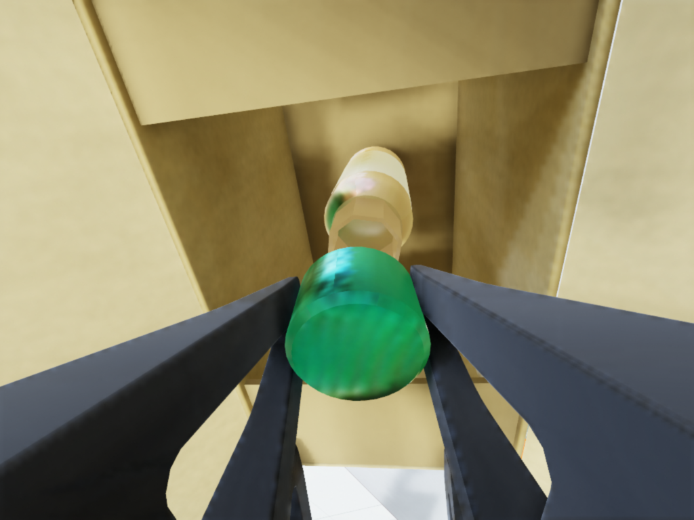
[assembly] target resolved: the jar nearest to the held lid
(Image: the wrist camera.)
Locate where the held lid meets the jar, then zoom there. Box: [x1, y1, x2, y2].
[280, 180, 520, 420]
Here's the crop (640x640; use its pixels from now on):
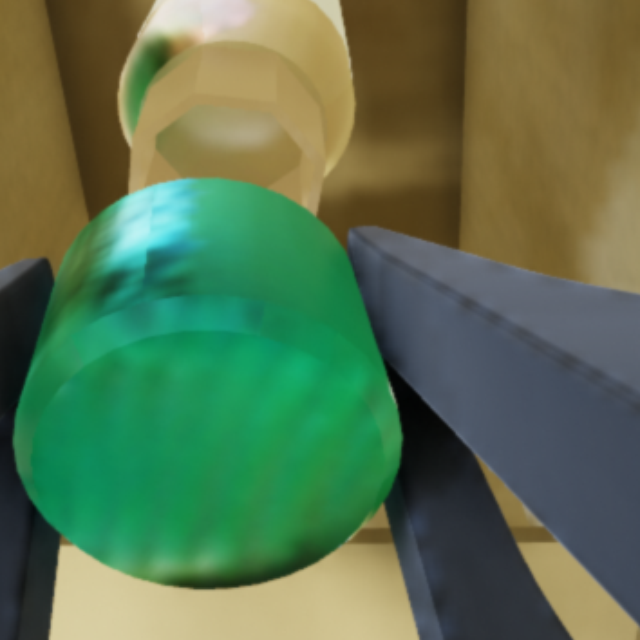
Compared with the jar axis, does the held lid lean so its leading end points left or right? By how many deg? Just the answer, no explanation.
left, 5.2°
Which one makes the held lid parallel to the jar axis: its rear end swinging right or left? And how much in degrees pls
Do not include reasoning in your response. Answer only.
left, 5.2°
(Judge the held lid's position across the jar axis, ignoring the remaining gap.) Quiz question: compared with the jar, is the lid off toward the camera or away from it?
Away from it
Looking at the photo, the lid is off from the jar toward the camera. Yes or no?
No
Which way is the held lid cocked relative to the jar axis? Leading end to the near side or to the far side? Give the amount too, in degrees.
far side, 2.1°
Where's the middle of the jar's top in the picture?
(223, 187)
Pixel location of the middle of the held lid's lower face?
(206, 313)
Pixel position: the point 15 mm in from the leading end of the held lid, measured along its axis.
(210, 407)
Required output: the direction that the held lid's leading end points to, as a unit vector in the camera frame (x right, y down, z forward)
[0.01, -0.45, 0.89]
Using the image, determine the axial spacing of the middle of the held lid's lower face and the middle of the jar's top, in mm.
25.8 mm
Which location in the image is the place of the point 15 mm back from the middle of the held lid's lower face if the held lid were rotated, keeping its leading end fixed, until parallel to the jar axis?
(194, 411)
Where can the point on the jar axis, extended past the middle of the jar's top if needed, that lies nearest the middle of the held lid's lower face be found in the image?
(210, 298)
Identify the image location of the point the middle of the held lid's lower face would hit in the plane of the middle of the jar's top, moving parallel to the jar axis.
(220, 199)
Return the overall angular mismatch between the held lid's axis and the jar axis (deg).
5.6°
